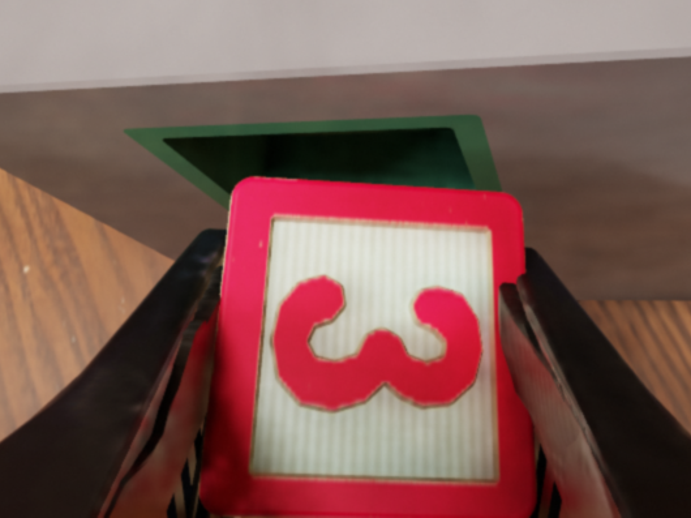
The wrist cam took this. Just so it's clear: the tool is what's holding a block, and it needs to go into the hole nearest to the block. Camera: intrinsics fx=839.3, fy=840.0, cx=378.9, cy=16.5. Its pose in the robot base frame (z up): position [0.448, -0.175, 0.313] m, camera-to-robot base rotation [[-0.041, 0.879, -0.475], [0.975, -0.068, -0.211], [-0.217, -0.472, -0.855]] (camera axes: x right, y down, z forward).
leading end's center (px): [364, 219]
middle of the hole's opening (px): [340, 180]
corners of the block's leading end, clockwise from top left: [234, 173], [522, 191], [461, 253], [241, 241]
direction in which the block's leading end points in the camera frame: [0.03, -0.88, 0.47]
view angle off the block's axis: 76 degrees
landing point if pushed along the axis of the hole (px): [368, 154]
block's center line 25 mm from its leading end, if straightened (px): [352, 460]
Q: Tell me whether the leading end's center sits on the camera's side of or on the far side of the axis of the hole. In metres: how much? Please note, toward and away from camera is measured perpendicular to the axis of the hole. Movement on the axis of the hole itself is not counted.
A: camera's side, 0.0114 m
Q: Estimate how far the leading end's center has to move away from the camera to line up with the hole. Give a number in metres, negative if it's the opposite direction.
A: +0.0114
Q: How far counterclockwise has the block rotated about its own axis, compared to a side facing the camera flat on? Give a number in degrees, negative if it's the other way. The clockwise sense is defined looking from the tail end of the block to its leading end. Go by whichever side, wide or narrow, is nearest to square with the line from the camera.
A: -6
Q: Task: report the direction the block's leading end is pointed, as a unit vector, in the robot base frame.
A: [-1.00, -0.01, 0.01]
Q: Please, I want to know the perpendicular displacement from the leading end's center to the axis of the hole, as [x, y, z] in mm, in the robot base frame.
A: [0.0, -6.3, -10.1]
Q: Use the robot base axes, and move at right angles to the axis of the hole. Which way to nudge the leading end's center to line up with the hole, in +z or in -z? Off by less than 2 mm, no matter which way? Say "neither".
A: -z
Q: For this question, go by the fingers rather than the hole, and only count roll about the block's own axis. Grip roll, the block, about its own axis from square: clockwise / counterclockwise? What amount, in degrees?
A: clockwise, 6 degrees
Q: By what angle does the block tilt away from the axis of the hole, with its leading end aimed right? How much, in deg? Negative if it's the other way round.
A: -1
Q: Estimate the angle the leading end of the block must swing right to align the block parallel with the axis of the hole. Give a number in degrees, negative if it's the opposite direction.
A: +1
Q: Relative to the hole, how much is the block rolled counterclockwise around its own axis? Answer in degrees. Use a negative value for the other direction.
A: -19
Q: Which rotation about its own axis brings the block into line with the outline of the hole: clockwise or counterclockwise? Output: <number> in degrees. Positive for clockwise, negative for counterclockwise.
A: -19
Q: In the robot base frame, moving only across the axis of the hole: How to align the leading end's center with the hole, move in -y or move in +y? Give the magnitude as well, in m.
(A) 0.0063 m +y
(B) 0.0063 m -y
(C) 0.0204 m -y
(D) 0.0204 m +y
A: B
